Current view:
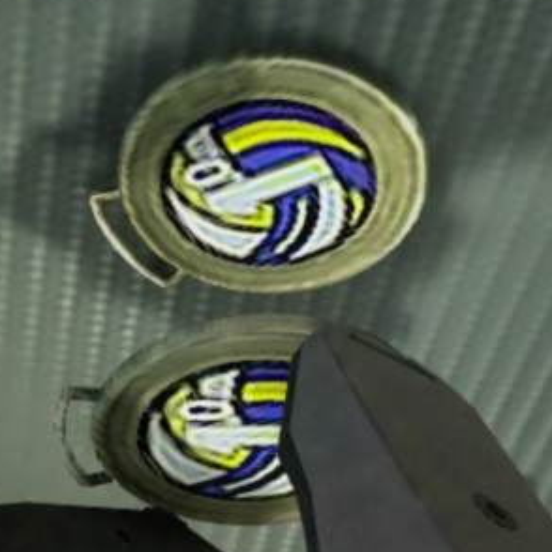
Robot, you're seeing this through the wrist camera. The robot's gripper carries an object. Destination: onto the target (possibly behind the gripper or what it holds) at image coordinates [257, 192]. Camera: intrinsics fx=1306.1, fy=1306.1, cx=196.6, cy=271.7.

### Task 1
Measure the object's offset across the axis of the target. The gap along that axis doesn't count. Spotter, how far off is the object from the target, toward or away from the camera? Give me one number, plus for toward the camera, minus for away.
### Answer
-10.1 mm

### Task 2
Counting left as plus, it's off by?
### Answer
1.8 mm

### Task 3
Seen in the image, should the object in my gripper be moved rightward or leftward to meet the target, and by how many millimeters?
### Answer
Rightward, 1.8 mm

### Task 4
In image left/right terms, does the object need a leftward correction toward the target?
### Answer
No

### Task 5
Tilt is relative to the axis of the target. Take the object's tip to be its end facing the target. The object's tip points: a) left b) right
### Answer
a

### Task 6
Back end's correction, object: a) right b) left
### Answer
b

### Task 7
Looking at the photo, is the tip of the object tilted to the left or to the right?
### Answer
To the left.

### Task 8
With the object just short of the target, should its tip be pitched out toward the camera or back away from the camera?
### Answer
Back away from the camera

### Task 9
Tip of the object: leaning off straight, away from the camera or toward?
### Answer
Toward
